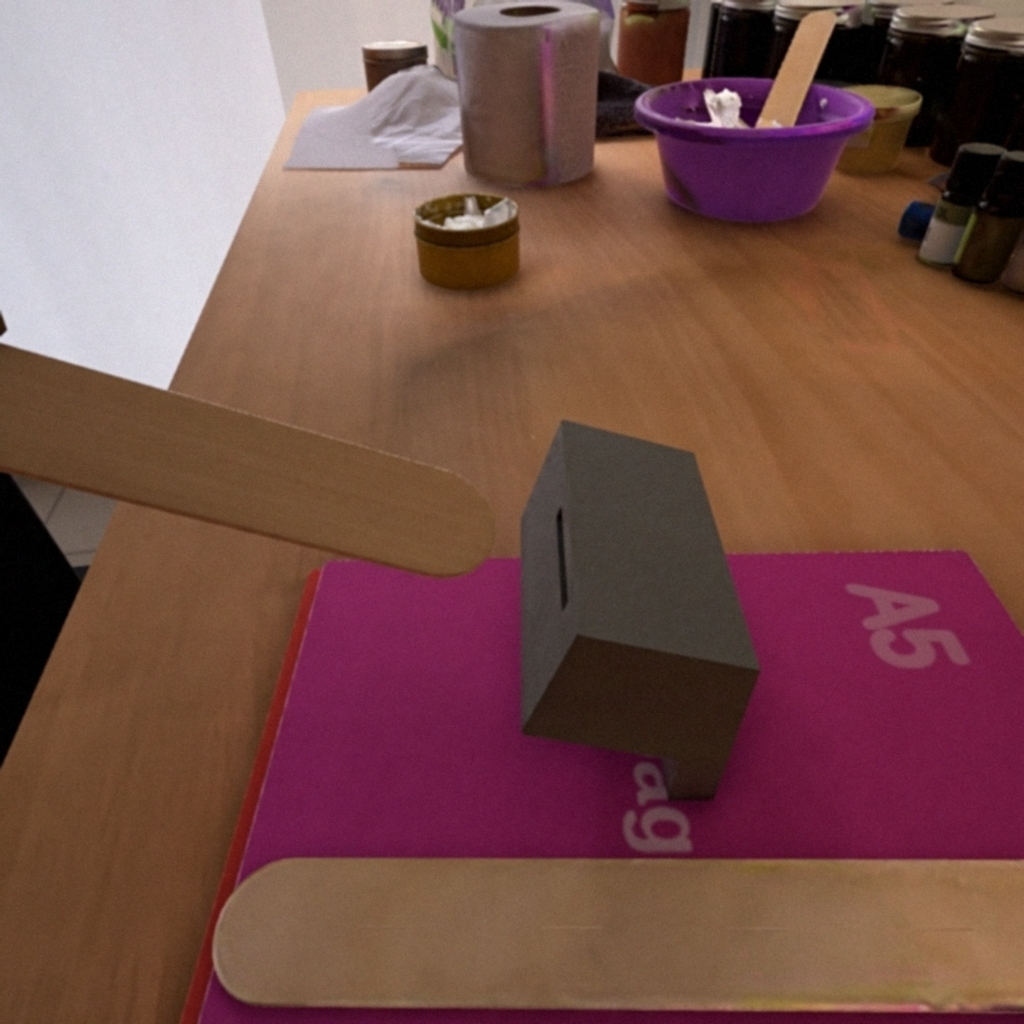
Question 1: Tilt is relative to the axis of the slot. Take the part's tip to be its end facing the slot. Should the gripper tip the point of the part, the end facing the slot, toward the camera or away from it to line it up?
Toward the camera
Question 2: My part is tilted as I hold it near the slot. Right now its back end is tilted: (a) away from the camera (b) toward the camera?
b
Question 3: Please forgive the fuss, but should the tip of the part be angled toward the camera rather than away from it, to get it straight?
Yes
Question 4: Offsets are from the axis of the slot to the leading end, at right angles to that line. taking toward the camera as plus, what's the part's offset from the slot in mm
-3 mm
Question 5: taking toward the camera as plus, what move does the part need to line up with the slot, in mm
+3 mm
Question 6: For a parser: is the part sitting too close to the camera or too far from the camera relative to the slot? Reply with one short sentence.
It is too far from the camera.
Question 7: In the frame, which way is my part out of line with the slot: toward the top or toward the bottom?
top
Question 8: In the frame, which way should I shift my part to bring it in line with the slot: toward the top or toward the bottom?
bottom
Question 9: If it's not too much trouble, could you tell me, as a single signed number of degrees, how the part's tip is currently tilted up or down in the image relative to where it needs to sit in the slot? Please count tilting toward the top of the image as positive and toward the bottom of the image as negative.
-3°
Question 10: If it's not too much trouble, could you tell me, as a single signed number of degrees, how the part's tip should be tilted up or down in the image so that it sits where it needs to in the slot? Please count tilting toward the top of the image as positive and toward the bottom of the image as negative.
+3°
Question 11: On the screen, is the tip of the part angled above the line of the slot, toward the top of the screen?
No
